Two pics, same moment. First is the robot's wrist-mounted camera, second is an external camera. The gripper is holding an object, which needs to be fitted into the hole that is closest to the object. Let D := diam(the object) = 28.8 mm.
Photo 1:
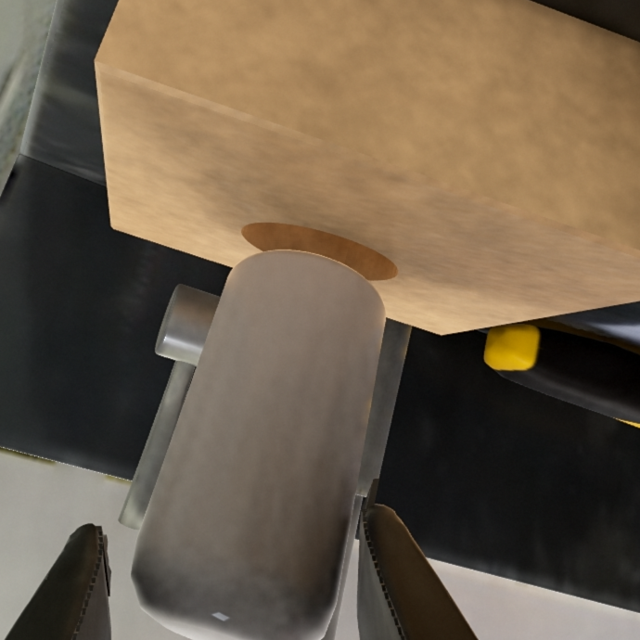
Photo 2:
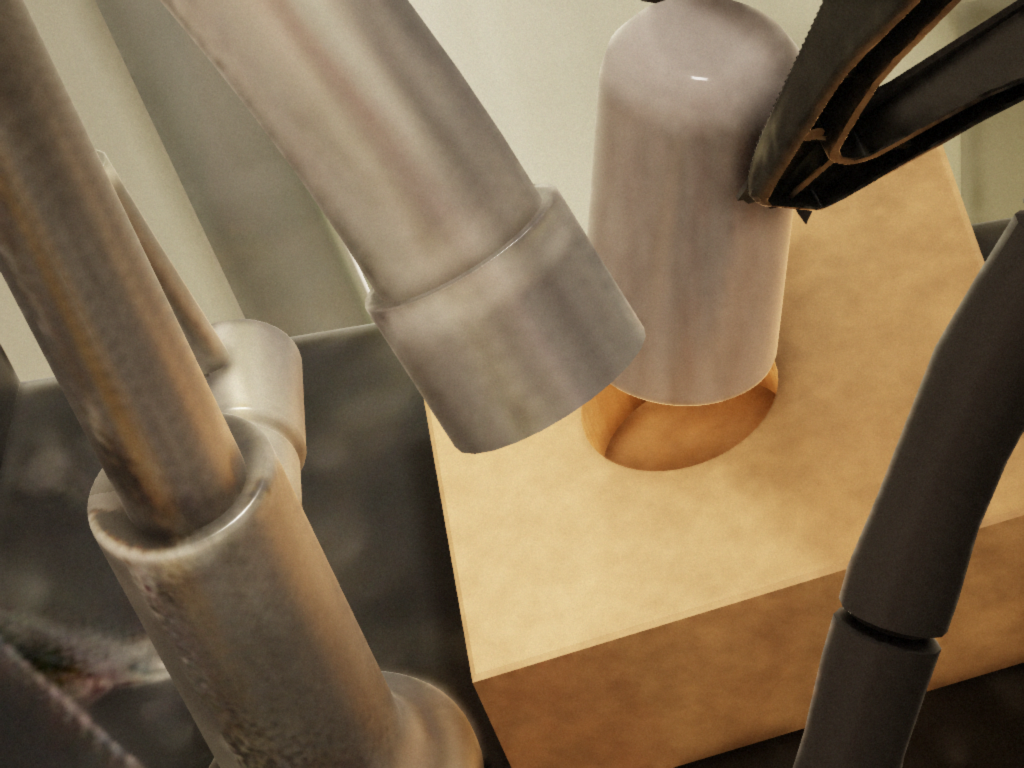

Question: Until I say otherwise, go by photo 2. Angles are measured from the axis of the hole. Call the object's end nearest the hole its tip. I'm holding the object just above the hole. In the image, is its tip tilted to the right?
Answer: No
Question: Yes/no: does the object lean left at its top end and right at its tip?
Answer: no
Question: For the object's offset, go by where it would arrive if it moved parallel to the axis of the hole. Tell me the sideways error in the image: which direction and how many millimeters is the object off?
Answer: Right, 2.1 mm
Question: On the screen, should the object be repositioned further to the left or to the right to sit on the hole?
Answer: It should be repositioned further to the left.
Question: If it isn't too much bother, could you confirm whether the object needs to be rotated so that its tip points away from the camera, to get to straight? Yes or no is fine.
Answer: Yes
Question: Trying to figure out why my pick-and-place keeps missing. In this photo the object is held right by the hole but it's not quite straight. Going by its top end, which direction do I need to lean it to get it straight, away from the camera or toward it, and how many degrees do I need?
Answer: Toward the camera, 2.2°
